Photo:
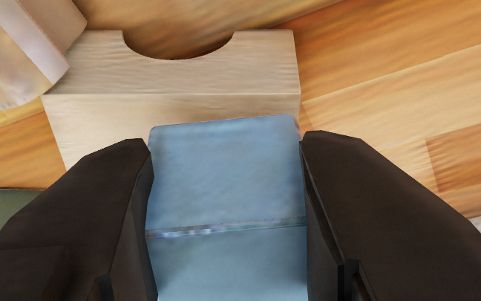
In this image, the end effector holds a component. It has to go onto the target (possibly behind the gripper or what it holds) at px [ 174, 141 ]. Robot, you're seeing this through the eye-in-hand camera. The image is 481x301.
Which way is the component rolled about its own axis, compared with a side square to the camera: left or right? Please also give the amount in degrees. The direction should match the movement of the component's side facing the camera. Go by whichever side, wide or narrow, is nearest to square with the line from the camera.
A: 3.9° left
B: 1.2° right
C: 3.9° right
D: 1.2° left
A
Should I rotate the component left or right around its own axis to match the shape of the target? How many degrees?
4.1° right
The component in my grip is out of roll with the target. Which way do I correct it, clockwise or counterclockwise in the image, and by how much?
Clockwise, by 4.1°.
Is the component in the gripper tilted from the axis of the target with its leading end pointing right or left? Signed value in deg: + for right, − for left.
-2.0
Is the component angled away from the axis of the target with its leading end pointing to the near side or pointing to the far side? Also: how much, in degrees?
7.4° to the far side
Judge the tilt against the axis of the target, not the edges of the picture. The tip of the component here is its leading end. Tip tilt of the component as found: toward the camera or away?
As found, the tip is tilted 7.4° away from the camera.
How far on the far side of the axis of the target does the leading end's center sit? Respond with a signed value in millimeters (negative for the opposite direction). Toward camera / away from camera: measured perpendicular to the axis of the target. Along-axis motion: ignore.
-8
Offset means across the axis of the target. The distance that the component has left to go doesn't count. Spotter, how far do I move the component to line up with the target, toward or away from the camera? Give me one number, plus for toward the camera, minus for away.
-8 mm
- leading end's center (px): (229, 173)
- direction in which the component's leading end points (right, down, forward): [-0.03, -0.57, 0.82]
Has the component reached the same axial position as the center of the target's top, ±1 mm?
no
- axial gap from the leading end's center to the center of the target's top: 16 mm
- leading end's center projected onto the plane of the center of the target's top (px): (231, 123)
